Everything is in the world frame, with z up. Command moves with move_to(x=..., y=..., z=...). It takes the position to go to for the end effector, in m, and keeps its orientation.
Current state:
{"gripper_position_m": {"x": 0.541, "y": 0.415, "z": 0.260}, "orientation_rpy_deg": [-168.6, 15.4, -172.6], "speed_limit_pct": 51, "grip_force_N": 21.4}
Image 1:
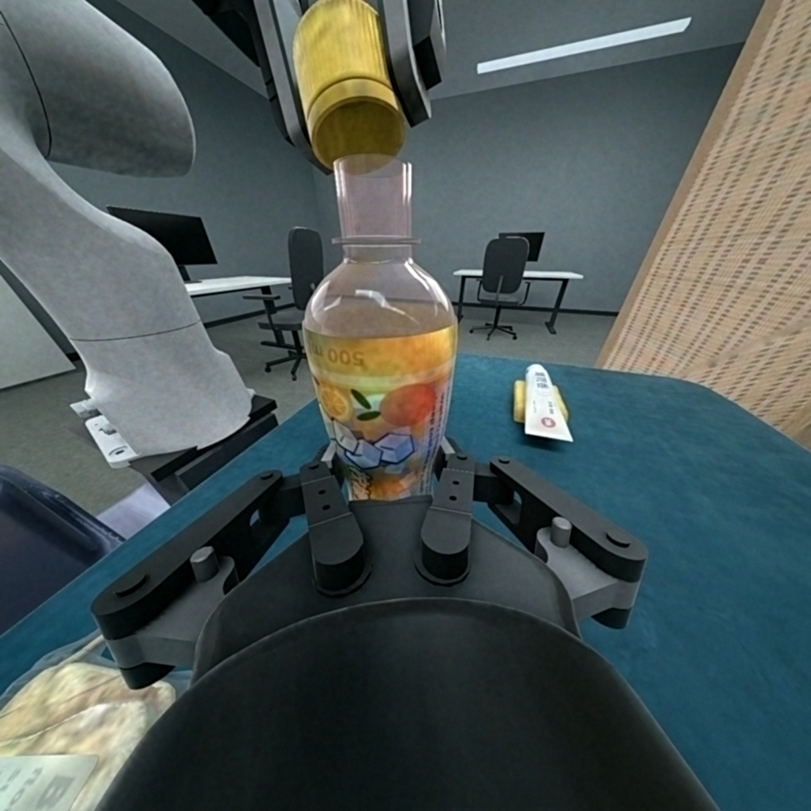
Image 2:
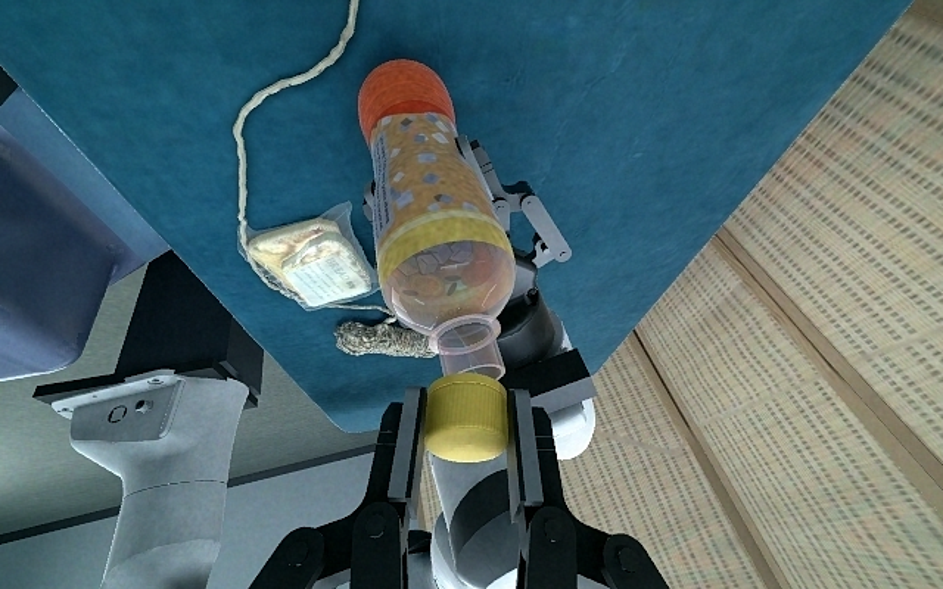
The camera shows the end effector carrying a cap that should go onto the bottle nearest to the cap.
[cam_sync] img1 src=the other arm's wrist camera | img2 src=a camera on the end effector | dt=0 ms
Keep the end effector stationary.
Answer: move_to(x=0.541, y=0.415, z=0.260)
